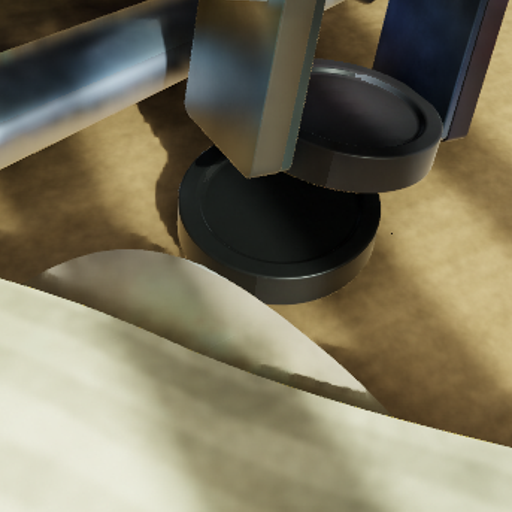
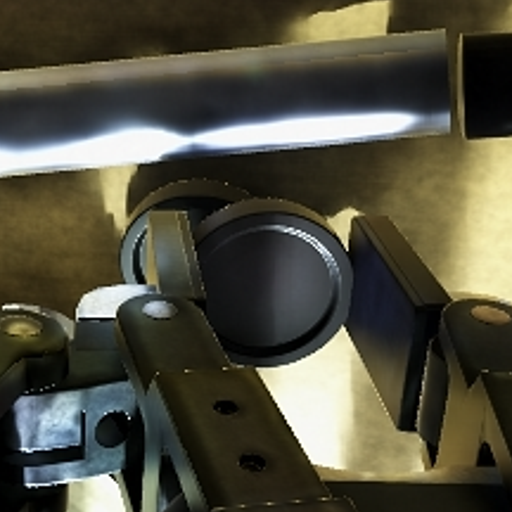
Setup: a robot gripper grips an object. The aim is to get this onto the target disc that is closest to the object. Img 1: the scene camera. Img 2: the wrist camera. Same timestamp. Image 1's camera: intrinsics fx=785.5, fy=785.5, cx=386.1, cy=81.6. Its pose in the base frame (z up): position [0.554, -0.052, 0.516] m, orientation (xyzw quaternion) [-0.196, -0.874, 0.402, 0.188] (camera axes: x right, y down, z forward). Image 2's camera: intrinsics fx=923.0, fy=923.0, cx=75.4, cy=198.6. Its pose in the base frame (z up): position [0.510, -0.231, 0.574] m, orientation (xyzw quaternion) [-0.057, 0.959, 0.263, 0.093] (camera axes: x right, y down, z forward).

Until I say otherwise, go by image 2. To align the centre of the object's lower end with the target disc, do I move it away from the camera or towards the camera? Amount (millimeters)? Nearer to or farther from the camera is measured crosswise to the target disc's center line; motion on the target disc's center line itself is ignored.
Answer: away, 3.4 mm
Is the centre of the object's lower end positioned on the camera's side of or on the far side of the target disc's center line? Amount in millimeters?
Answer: camera's side, 3.4 mm
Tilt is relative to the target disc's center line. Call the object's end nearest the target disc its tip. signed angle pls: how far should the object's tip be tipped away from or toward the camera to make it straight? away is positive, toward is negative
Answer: -8.2°
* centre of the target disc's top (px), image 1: [282, 196]
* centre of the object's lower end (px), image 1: [338, 137]
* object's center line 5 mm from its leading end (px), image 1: [345, 111]
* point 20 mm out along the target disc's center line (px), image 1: [295, 99]
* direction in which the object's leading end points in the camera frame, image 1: [-0.24, 0.88, 0.41]
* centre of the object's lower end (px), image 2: [260, 276]
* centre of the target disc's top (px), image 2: [199, 266]
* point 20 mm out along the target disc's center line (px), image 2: [188, 329]
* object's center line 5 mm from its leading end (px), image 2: [264, 289]
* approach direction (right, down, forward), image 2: [0.21, -0.49, 0.84]
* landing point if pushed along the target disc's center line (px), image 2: [261, 259]
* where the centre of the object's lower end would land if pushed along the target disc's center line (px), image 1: [334, 162]
